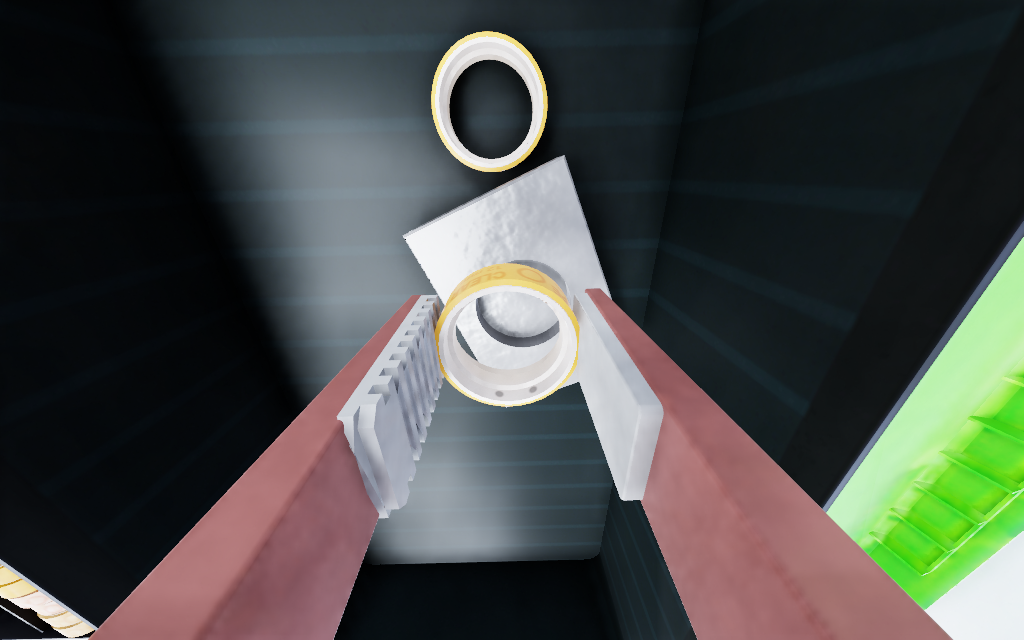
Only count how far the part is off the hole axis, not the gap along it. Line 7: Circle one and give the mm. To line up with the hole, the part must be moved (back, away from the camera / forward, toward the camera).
Back, away from the camera, 8.5 mm
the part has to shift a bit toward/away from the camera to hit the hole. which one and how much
away, 8.5 mm
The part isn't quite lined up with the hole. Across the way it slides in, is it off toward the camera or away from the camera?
toward
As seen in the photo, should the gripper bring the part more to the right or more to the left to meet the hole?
It should bring it more to the right.
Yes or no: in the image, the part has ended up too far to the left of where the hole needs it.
Yes
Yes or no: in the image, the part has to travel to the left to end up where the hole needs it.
No
